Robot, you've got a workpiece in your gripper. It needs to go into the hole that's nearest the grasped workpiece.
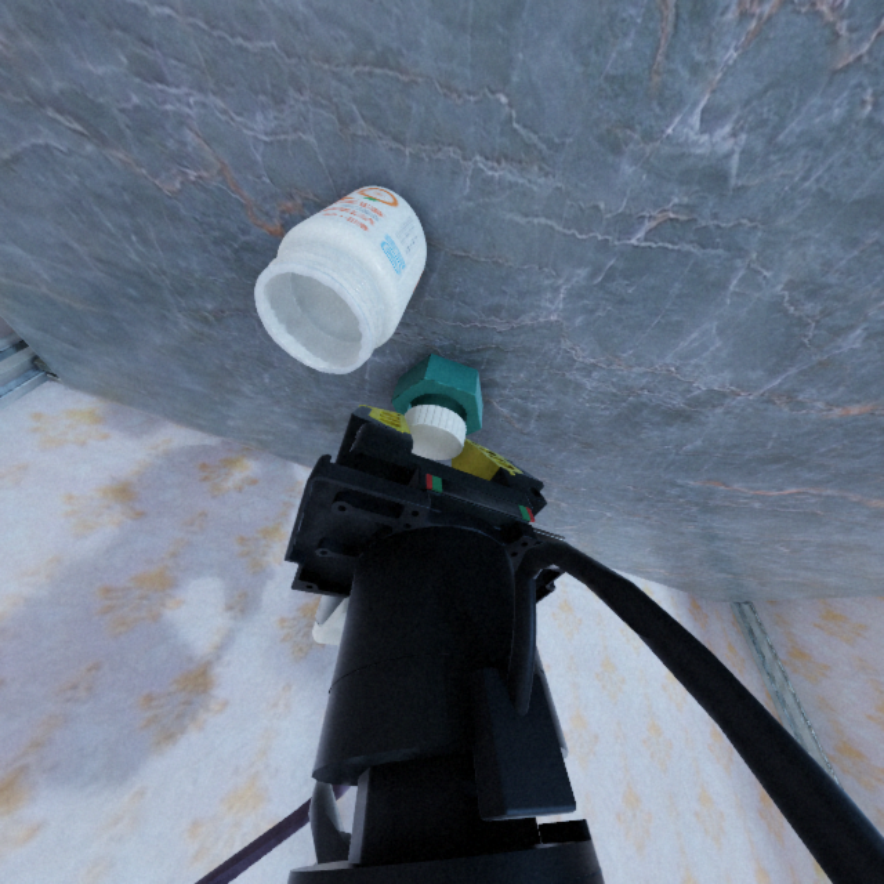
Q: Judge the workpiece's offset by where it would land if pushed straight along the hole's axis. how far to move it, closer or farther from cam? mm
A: farther, 7 mm
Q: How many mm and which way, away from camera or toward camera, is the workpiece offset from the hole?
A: 7 mm toward the camera.
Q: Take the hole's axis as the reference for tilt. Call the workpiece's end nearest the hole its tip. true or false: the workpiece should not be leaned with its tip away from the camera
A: false
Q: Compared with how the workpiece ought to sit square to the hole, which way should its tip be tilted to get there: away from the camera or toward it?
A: Away from the camera
